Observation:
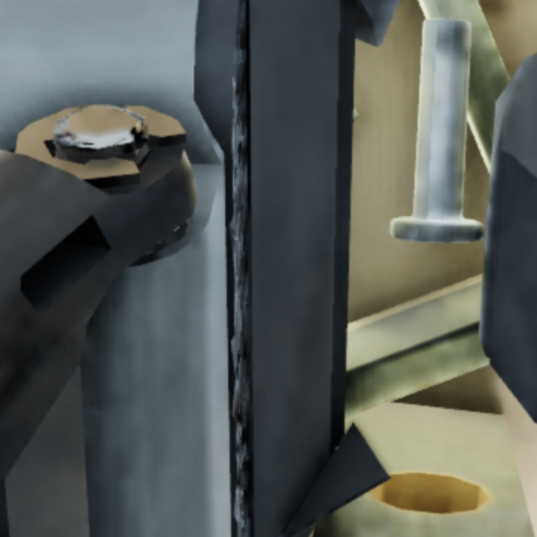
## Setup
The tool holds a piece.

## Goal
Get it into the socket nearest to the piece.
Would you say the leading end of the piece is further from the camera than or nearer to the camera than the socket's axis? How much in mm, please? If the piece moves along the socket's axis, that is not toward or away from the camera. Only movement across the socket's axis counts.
Nearer, 0.7 mm

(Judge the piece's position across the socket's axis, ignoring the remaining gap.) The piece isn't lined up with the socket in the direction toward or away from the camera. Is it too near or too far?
Too near

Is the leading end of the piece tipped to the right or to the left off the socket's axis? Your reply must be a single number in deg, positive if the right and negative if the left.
4

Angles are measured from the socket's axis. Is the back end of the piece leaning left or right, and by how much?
Left, 4°

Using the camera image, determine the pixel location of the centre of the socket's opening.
(427, 492)

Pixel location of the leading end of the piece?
(436, 238)

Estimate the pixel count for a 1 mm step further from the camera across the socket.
3.2

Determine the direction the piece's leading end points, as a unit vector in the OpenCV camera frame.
[-0.05, 1.00, -0.07]

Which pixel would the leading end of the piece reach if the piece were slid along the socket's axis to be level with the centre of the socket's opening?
(407, 491)

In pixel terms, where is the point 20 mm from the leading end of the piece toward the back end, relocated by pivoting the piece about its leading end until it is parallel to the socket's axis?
(458, 44)

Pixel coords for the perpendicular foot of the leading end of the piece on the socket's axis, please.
(456, 239)
